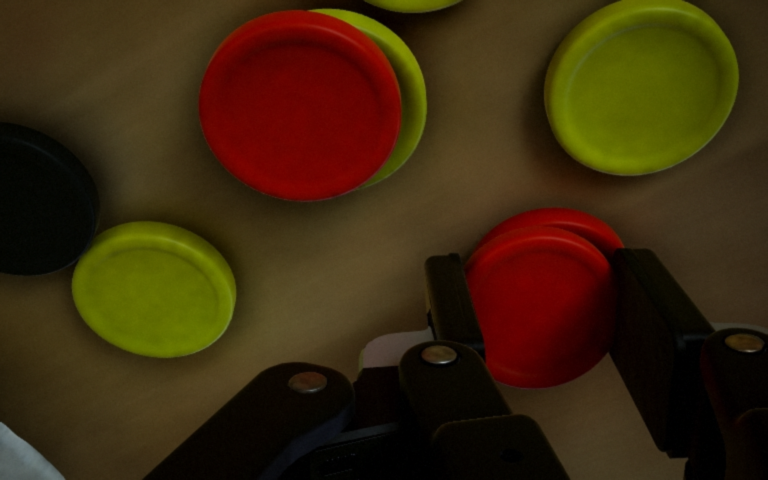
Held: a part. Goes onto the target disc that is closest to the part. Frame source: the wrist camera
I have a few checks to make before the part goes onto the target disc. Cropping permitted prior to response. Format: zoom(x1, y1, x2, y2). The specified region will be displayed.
zoom(350, 100, 720, 470)
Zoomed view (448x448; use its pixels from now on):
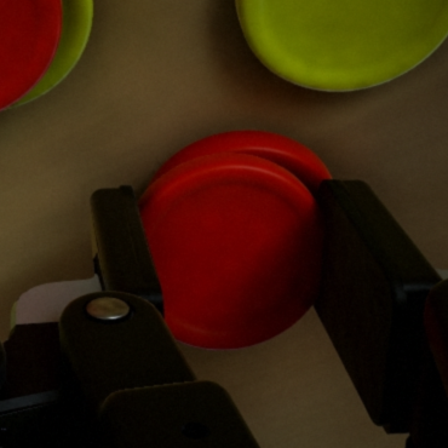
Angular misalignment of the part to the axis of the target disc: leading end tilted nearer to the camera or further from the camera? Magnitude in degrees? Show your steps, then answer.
If it were straight, the part would be seen about 41° from end-on
It's seen about 26° from end-on
Its rear end leans 41 - 26 = 15° nearer to the camera, so its leading end points further from the camera
=> further, 15°
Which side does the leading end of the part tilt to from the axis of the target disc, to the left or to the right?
left
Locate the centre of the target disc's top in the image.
(241, 228)
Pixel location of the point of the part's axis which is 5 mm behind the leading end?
(227, 259)
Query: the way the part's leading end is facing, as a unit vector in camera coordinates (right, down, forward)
[-0.01, -0.34, 0.94]
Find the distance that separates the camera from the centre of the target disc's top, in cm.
17.9 cm
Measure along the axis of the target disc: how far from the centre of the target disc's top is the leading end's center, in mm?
4.2 mm
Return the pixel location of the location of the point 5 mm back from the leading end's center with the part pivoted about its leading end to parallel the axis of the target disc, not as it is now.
(226, 267)
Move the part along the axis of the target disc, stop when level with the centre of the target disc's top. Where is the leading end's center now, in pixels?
(219, 229)
